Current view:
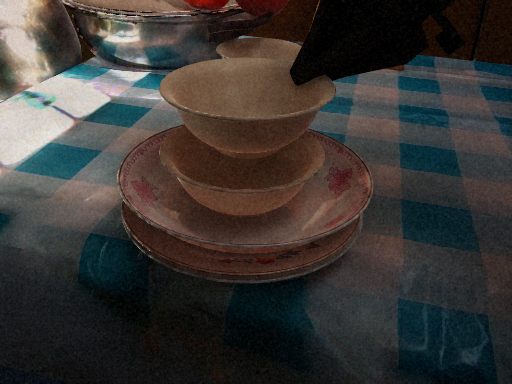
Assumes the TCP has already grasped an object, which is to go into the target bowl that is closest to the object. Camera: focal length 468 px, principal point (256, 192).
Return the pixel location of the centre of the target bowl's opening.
(243, 148)
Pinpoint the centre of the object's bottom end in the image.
(247, 142)
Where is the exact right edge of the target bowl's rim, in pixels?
(319, 150)
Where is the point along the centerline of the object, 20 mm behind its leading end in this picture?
(247, 116)
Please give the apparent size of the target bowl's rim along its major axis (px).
152 px
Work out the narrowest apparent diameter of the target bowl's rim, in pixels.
71 px
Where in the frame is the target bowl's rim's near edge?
(241, 188)
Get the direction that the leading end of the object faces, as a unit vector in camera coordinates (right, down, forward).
[-0.01, 0.84, 0.54]
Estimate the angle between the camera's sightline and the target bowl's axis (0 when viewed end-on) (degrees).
63°
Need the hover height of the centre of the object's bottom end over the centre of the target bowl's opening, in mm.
2.9 mm
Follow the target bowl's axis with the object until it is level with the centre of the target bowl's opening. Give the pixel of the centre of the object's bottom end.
(247, 146)
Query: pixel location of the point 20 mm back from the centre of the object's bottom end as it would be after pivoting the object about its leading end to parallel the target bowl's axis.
(248, 116)
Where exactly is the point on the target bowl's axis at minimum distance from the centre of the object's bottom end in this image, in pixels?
(243, 144)
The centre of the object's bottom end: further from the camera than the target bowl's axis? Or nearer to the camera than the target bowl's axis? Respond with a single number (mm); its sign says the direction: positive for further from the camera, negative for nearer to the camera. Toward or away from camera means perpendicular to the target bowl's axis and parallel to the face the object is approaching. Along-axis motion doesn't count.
3.5
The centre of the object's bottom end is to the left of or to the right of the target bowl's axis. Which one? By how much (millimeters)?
Right, 2.8 mm
